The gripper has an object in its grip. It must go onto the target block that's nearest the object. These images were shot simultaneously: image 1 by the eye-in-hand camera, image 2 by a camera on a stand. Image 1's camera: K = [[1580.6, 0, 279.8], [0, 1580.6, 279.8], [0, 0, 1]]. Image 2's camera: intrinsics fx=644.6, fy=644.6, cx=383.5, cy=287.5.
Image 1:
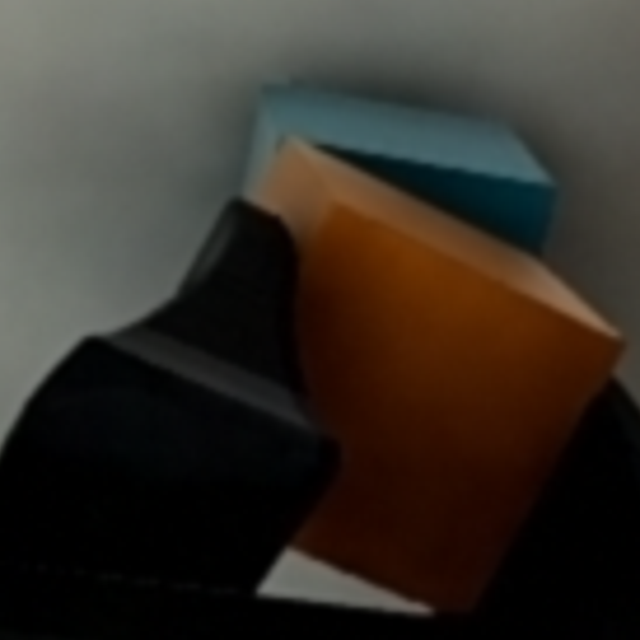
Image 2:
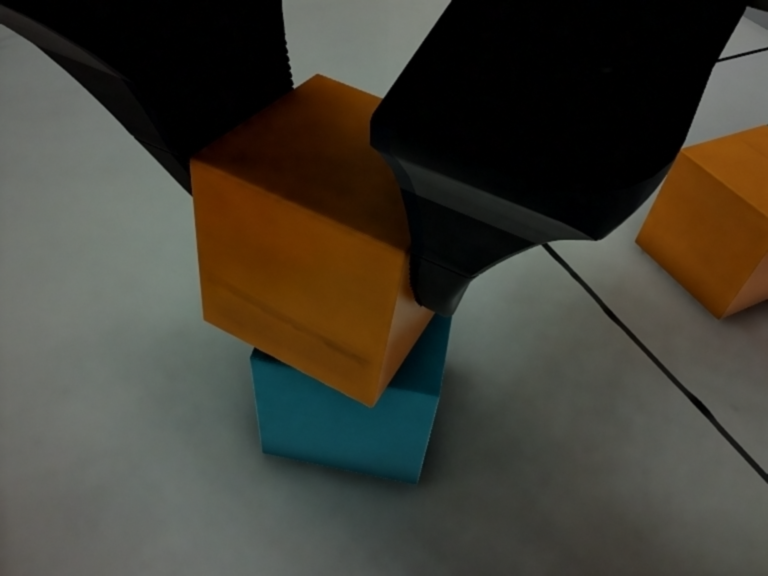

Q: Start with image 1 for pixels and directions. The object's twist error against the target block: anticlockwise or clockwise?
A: The twist error is clockwise.

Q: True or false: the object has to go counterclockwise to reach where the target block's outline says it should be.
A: True.

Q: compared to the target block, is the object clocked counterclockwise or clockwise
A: clockwise

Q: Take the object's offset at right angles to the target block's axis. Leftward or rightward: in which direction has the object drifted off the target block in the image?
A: Leftward

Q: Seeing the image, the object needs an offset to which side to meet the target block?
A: The right

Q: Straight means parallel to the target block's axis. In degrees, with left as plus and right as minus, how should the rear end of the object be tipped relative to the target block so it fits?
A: +4°
